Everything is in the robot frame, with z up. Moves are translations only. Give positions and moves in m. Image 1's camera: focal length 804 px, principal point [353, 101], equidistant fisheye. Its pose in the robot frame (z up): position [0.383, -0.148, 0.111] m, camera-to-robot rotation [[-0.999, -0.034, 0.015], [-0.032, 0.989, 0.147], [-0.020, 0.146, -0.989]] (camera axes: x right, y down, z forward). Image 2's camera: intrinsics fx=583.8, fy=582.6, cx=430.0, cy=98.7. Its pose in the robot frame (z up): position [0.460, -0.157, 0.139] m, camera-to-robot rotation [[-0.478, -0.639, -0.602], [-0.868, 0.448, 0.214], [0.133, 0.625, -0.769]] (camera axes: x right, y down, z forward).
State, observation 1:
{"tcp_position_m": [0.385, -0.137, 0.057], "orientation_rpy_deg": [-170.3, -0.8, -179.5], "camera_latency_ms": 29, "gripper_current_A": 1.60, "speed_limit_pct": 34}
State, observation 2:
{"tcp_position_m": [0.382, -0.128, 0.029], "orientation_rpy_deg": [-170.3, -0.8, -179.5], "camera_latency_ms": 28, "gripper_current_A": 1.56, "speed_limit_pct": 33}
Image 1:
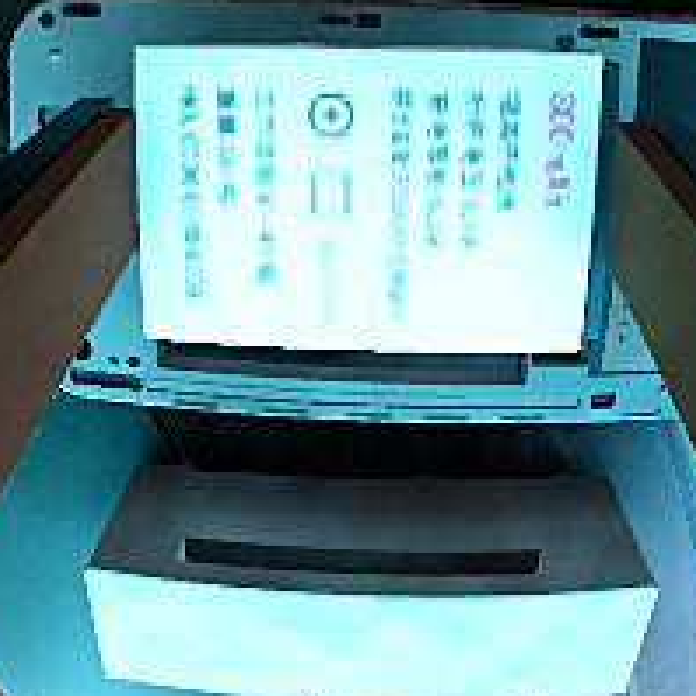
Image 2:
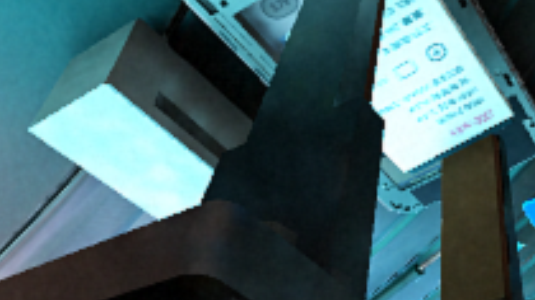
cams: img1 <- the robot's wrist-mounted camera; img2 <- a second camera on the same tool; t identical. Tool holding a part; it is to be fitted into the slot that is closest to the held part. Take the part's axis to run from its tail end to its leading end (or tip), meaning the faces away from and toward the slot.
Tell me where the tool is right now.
[0.382, -0.128, 0.029]
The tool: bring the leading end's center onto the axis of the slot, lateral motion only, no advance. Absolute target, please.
[0.381, -0.128, 0.022]
